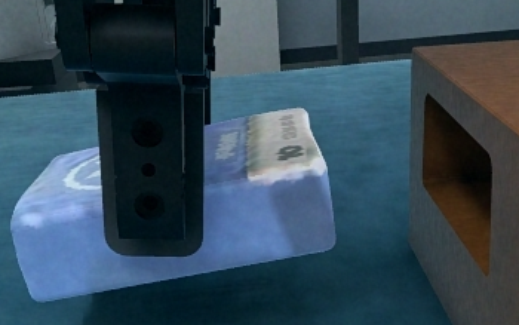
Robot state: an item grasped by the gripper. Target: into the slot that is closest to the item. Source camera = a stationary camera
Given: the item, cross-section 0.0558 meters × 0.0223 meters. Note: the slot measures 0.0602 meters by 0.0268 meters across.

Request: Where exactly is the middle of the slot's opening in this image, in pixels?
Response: [452, 173]
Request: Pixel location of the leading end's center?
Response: [323, 169]
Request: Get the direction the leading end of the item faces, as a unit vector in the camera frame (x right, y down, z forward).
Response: [0.98, -0.19, -0.03]
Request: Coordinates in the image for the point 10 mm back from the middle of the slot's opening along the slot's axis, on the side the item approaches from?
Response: [411, 176]
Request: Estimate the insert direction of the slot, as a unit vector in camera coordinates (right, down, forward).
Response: [1.00, -0.08, 0.04]
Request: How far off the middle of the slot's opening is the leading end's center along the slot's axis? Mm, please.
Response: 29.1 mm
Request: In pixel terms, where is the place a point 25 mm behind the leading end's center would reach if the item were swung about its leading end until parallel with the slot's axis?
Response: [227, 176]
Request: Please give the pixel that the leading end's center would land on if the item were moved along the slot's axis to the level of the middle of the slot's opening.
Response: [433, 160]
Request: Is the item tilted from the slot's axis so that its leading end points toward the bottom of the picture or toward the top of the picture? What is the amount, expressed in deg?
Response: 7° up
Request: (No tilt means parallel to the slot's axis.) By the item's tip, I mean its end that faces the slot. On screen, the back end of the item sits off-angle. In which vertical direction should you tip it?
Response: Up
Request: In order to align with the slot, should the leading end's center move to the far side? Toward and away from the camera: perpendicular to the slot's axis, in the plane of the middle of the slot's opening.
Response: No
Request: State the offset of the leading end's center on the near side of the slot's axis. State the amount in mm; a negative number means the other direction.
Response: -18.5
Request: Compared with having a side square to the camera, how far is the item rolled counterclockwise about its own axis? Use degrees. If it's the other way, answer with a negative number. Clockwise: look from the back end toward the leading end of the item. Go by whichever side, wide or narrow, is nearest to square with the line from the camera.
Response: -19
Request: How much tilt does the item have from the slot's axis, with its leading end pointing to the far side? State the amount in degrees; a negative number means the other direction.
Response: -3
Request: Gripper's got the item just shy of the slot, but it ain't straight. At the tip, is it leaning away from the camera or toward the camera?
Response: Toward
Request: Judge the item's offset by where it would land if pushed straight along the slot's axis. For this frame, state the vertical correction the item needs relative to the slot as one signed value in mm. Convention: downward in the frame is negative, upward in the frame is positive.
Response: -3.5 mm
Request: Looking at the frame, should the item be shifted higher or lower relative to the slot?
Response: Lower
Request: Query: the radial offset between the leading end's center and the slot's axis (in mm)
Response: 18.8
